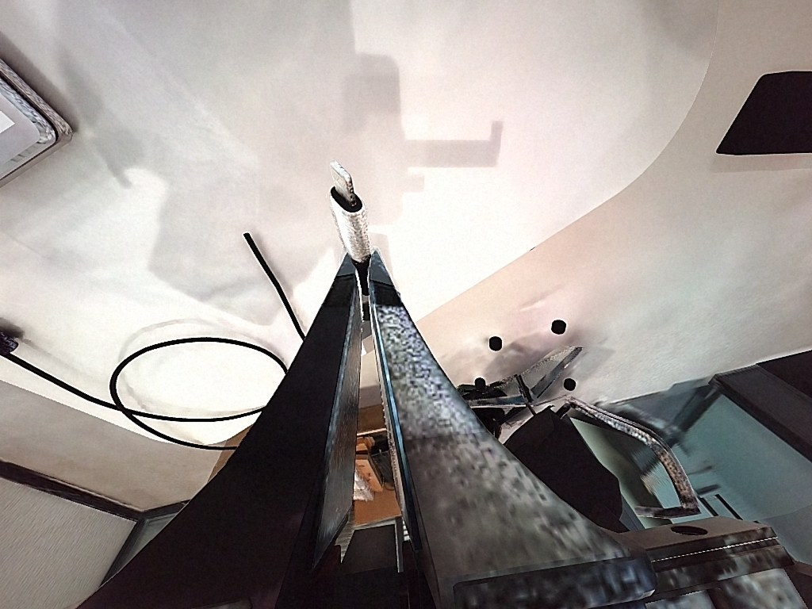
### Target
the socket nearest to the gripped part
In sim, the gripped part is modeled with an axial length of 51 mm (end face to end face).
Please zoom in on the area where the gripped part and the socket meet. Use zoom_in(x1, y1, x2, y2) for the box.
zoom_in(290, 230, 410, 350)
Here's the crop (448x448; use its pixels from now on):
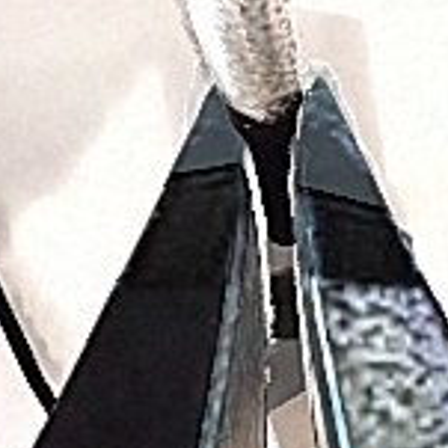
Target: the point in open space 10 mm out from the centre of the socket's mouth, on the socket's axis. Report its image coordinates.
(277, 268)
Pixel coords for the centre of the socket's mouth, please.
(286, 302)
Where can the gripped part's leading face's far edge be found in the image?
(282, 209)
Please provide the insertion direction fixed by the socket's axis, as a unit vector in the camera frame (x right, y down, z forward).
[-0.04, 0.43, 0.90]
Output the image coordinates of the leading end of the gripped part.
(287, 228)
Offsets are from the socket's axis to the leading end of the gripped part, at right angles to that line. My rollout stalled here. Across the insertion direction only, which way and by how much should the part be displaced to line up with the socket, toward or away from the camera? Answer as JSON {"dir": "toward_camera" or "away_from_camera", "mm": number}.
{"dir": "away_from_camera", "mm": 4.7}
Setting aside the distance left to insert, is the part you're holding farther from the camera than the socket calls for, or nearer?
Nearer
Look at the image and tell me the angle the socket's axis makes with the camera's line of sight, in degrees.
25
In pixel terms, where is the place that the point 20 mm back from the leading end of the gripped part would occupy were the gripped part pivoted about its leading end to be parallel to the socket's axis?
(262, 114)
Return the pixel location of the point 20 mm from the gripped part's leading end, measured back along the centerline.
(261, 112)
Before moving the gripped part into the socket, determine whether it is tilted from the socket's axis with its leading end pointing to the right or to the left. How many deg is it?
0°
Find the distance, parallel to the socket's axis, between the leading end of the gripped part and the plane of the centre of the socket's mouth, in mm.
27.9 mm
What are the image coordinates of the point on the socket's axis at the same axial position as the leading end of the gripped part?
(259, 193)
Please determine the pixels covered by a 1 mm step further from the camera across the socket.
7.0
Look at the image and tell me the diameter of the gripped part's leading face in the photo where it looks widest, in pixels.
45
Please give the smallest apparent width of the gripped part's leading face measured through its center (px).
39
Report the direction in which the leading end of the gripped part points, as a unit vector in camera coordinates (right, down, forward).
[-0.03, 0.43, 0.90]
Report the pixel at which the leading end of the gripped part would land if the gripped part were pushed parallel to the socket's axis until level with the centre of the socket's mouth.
(308, 331)
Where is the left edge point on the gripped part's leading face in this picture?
(264, 233)
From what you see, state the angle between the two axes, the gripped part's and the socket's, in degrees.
1
